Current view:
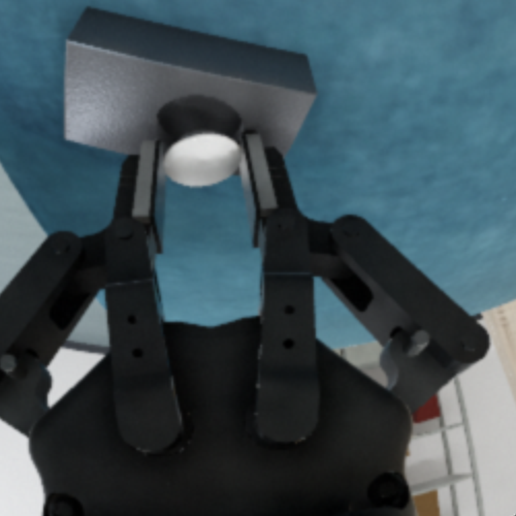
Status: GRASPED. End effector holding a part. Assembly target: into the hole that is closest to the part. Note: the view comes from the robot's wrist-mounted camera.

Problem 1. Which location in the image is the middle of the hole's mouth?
(198, 128)
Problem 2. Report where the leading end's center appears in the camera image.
(200, 147)
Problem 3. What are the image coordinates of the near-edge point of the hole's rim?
(201, 95)
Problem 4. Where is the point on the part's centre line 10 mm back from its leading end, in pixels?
(203, 167)
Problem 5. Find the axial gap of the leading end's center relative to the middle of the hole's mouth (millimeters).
5
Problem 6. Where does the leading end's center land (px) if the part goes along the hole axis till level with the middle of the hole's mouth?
(200, 138)
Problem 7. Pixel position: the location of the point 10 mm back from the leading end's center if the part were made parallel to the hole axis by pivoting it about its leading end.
(198, 167)
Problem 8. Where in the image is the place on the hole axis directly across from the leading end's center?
(197, 137)
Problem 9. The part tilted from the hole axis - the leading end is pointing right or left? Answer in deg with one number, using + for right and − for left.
-11
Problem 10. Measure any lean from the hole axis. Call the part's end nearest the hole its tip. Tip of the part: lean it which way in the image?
Right
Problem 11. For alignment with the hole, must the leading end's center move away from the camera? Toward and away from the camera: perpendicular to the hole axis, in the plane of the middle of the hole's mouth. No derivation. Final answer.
no
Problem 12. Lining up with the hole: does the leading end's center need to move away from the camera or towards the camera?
towards
